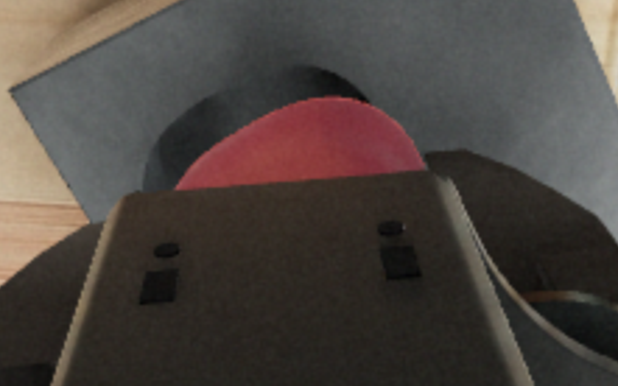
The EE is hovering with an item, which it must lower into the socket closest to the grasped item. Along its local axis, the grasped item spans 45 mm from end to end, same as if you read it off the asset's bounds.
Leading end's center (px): (306,229)
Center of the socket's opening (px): (275,190)
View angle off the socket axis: 20°
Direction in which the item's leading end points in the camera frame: [-0.01, -0.37, 0.93]
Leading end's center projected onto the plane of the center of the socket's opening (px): (304,189)
